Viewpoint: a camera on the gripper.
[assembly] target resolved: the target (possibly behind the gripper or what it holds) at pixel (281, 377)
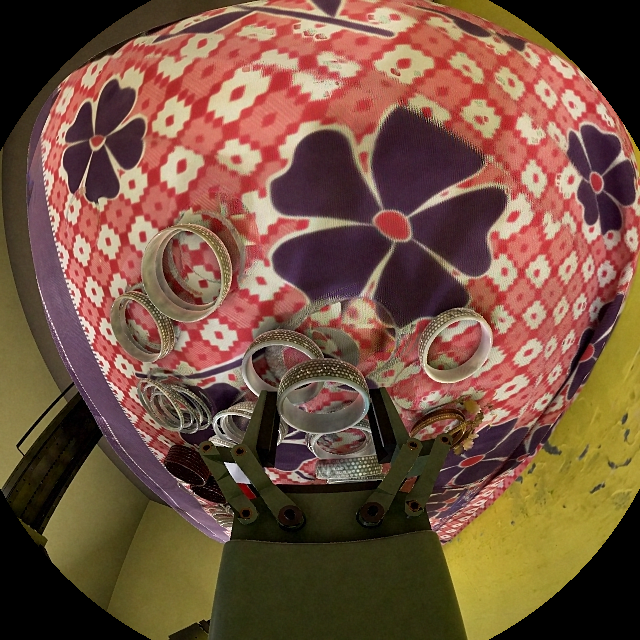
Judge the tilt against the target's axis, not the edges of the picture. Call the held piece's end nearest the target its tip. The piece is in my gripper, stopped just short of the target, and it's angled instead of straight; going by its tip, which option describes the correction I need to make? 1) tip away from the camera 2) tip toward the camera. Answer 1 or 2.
1
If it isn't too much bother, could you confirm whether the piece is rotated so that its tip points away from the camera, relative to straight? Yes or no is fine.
No
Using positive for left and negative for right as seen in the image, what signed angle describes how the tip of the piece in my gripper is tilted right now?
5°
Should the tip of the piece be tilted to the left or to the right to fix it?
The tip should be tilted to the right.
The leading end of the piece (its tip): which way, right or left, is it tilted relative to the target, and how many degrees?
Left, 5°
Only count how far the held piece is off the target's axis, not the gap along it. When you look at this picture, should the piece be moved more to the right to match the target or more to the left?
left
